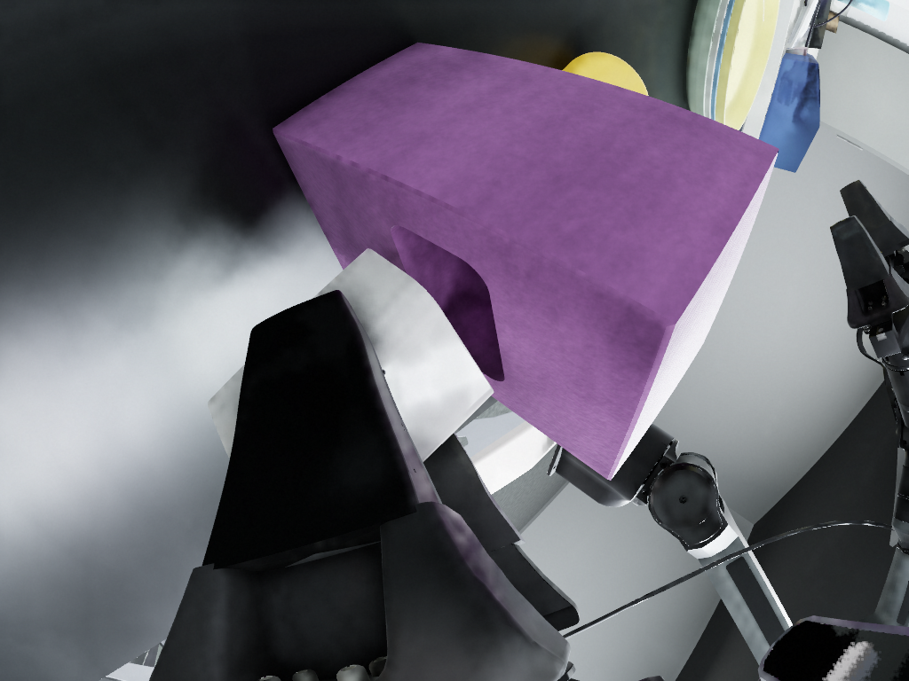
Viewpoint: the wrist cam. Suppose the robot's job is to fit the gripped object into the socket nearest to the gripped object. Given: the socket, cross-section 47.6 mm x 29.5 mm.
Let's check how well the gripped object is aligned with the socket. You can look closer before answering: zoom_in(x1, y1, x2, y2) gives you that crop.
zoom_in(290, 150, 600, 460)
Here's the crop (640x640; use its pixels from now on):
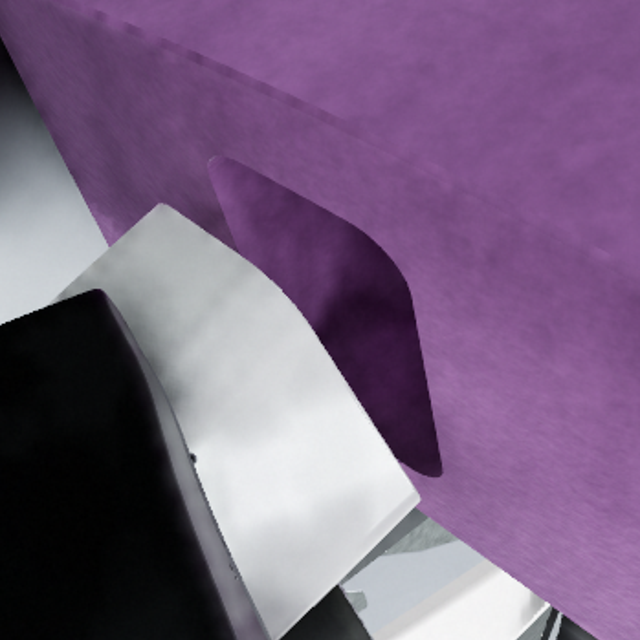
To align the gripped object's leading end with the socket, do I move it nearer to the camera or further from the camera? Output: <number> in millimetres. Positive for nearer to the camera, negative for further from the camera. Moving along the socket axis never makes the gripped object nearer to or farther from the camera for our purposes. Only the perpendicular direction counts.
0.5
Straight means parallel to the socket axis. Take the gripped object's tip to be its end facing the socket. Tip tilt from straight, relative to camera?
9° toward the camera.
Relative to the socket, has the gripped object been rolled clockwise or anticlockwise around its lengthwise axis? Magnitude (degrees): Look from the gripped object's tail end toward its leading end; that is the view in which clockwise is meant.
9° anticlockwise
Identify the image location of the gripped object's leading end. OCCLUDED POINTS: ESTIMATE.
(297, 360)
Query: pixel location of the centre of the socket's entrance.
(333, 332)
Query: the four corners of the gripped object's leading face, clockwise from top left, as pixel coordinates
(143, 185), (286, 285), (433, 515), (304, 408)
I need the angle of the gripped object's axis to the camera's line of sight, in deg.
81
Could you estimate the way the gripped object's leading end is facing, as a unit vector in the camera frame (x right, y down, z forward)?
[0.71, -0.69, 0.16]
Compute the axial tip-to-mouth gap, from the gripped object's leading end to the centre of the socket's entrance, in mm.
5.3
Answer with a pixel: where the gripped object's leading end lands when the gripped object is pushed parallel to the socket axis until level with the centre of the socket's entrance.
(328, 330)
